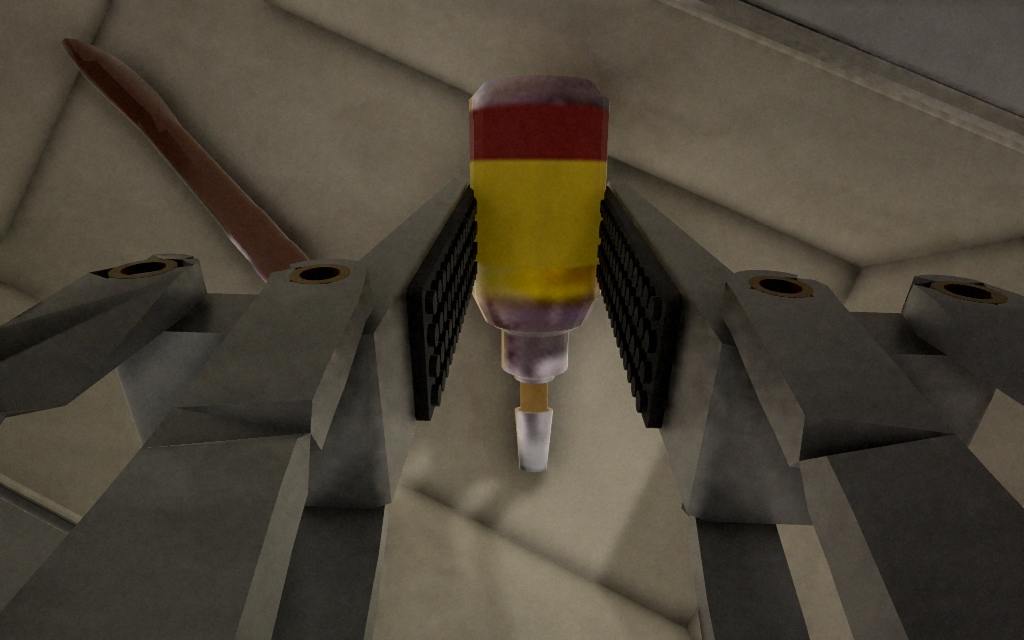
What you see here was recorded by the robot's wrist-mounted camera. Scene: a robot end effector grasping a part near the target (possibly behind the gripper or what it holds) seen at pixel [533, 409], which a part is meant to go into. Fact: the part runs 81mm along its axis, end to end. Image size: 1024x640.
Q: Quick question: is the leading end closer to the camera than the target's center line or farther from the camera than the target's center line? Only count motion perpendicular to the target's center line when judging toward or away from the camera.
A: closer

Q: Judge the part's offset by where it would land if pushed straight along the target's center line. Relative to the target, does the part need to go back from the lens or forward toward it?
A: Back from the lens, 4 mm.

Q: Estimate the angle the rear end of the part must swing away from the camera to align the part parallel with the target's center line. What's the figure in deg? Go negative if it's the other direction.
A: +14

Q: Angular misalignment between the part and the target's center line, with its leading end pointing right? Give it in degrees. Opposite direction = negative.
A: 0

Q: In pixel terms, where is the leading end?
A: [533, 406]

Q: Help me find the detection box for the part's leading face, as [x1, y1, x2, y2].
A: [520, 401, 547, 412]

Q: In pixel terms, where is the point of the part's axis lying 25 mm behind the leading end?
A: [535, 317]

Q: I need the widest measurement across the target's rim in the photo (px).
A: 31

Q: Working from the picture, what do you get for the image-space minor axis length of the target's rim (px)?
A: 6

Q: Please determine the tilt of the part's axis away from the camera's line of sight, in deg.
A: 66

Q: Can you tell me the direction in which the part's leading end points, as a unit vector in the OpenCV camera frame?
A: [-0.01, 0.97, 0.26]

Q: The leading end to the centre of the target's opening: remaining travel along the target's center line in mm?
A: 2 mm

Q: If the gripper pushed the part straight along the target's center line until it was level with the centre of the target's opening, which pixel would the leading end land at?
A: [533, 412]

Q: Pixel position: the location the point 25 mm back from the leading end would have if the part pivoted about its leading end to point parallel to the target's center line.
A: [535, 314]
